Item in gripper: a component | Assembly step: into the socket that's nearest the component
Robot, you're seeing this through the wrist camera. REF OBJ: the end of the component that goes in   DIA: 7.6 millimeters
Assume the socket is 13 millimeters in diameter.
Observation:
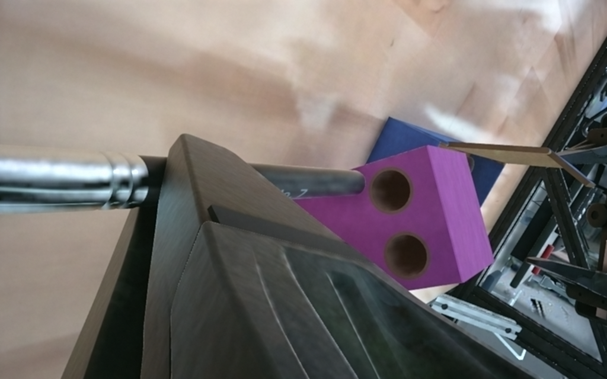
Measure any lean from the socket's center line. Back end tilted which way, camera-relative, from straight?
Toward the camera.

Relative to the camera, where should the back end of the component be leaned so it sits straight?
Away from the camera

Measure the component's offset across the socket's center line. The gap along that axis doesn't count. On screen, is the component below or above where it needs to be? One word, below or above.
above

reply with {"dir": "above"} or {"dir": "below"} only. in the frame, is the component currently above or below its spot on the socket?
{"dir": "above"}

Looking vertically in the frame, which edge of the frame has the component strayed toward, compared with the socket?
The top edge

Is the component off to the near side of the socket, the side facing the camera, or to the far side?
far
